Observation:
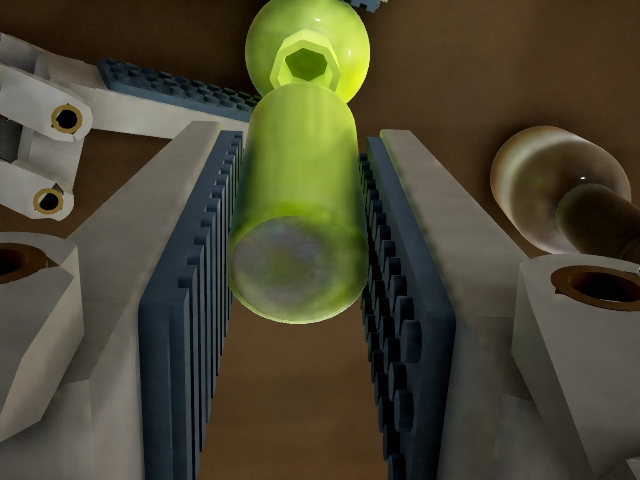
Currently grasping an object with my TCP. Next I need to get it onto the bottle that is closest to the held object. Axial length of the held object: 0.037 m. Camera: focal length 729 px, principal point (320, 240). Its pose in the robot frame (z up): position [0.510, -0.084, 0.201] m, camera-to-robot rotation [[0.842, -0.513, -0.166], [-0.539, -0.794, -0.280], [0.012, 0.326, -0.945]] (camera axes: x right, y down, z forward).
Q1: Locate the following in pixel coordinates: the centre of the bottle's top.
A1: (305, 76)
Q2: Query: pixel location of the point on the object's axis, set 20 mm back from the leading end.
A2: (299, 196)
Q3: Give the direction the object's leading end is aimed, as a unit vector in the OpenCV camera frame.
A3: [0.00, -0.57, 0.82]
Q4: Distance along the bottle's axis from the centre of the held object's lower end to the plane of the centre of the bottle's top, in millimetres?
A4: Can't tell exactly when looking along the axis: about 12 to 27 mm. A look from the side would settle it.
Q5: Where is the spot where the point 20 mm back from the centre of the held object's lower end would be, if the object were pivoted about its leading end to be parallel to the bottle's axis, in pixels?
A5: (300, 158)
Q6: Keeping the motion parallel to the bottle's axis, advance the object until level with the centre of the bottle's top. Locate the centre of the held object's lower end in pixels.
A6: (303, 109)
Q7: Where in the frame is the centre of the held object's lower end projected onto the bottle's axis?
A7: (304, 91)
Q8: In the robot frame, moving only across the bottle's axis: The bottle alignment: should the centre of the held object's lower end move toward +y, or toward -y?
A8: +y
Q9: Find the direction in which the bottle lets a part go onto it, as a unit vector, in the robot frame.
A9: [0.00, 0.00, -1.00]
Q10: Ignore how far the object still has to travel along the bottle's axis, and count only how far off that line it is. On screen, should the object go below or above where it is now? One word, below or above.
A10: above
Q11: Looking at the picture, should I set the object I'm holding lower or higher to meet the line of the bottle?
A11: higher
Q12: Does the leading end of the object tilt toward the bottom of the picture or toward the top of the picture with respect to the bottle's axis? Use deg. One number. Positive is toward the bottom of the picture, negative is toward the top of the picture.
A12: -16
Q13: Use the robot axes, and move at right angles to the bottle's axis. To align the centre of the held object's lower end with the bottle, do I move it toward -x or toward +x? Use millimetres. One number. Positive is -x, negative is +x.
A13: -3.5
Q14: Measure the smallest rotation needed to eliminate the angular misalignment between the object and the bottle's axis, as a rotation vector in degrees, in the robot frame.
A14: [-13, 9, 0]
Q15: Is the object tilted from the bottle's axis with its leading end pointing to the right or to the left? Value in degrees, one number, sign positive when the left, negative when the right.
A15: -1
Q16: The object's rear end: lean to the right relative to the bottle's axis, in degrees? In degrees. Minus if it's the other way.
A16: -1
